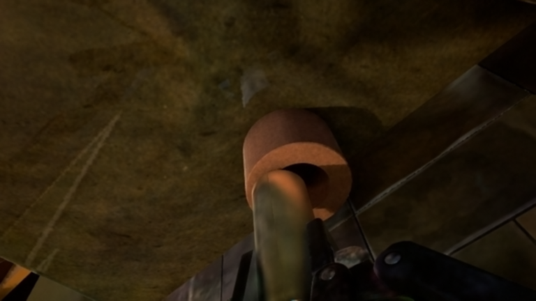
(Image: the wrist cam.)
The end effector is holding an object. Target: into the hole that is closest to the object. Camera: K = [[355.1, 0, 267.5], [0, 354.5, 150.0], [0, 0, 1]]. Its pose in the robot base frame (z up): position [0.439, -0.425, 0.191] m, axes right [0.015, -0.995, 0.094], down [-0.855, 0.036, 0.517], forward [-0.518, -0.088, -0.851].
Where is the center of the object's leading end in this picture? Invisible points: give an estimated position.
[279, 191]
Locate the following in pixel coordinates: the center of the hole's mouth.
[299, 189]
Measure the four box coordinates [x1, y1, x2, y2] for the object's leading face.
[251, 169, 306, 212]
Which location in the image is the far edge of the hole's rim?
[304, 212]
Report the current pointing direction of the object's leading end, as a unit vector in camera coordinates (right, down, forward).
[-0.07, -0.50, 0.86]
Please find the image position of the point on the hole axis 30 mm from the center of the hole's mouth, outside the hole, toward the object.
[310, 228]
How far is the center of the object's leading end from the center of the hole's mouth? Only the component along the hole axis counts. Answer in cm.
0.14 cm
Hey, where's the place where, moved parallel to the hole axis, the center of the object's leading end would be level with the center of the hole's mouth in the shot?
[278, 190]
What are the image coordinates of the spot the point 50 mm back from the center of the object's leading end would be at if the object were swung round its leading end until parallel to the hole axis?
[293, 266]
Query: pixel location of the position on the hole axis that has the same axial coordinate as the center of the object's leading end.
[300, 190]
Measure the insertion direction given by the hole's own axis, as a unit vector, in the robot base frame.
[0.00, 0.00, -1.00]
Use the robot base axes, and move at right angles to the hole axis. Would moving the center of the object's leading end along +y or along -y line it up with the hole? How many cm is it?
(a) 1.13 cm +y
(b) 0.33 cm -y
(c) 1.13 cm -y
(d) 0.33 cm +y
c
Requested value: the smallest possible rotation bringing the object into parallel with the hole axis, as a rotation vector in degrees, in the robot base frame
[1, -1, 0]
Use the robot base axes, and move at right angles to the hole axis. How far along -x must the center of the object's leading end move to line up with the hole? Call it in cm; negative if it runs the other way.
-0.01
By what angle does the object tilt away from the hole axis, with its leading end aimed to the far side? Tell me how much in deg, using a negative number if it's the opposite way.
2
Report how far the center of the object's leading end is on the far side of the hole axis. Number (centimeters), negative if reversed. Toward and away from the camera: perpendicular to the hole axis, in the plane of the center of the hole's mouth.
-0.25
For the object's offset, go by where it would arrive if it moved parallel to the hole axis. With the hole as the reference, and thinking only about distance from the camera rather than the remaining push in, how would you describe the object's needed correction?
Further from the camera
